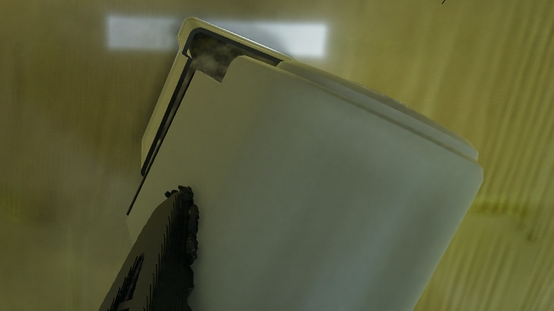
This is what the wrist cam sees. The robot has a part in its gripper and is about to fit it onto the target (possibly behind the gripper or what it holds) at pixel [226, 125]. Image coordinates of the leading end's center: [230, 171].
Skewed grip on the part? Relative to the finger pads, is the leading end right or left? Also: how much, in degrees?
0 degrees
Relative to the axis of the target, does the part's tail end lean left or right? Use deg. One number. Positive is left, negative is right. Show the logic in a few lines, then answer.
Leading end at [230, 171]
50 mm back along its center line: [295, 243]
If it were straight, that would be at [262, 275]
The difference has a component of 41.2 px right
At about 4.49 px/mm, that's 41.2 / 4.49 = 9.2 mm
Its tail end leans asin(9.2 / 50) = 11° that way, so its leading end points left
Answer: -11
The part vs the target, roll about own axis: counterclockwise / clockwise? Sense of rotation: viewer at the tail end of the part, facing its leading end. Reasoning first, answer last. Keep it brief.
Across its leading end, its midline runs from [196, 240] to [264, 100]
Matched to the target, that would run from [202, 242] to [258, 98]
So it's rolled about 5° clockwise
Answer: clockwise
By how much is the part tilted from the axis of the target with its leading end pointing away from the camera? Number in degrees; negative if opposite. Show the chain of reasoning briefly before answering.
Leading end at [230, 171]
50 mm back along its center line: [295, 243]
If it were straight, that would be at [262, 275]
The difference has a component of 16.0 px closer to the camera
At about 3.6 px/mm, that's 16.0 / 3.6 = 4.4 mm
Its tail end leans asin(4.4 / 50) = 5° that way, so its leading end points farther from the camera
Answer: 5
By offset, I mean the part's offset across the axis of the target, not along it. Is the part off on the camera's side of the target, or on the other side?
the other side
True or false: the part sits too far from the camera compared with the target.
True
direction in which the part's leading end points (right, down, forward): [-0.31, -0.23, 0.92]
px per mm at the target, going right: 2.9
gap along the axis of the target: 22.6 mm
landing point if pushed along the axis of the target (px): [220, 141]
